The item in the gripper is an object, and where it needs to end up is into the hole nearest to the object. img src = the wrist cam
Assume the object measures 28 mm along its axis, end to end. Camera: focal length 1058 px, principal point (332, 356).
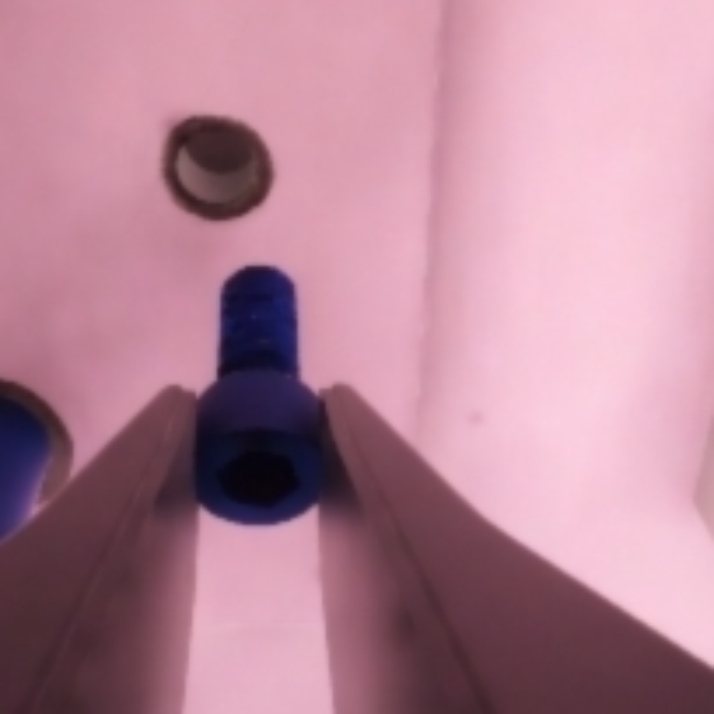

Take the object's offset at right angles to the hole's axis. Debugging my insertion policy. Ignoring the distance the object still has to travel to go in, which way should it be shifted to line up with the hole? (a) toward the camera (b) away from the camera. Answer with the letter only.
a

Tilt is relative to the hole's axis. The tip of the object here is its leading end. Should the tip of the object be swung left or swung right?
It should be swung right.

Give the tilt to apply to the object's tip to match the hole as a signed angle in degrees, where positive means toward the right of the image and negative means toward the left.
+2°

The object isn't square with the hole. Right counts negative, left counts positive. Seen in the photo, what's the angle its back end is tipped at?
-2°

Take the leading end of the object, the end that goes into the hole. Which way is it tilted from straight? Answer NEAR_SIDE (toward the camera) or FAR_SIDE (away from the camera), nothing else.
NEAR_SIDE

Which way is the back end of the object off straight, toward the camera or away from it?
Away from the camera, by 8°.

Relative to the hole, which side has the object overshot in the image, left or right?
Right
